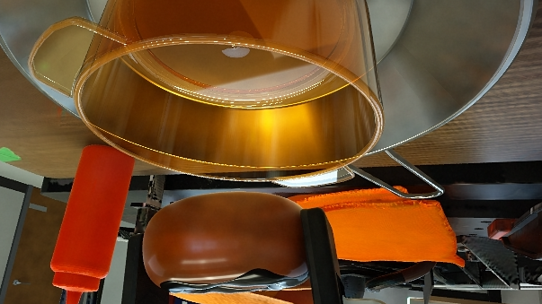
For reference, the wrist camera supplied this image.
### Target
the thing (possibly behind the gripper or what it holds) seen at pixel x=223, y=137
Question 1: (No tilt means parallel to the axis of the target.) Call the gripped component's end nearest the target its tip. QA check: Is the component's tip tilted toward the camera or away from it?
The tip is tilted 4.6° away from the camera.
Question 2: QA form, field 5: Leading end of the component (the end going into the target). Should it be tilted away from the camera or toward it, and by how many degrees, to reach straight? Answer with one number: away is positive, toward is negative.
-4.6°
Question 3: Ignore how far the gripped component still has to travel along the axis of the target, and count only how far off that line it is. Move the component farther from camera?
No
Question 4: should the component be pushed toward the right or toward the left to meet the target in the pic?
toward the left
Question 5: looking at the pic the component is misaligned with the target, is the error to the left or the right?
to the right
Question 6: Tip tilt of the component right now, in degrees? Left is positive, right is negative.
+7.5°
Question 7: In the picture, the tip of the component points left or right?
left
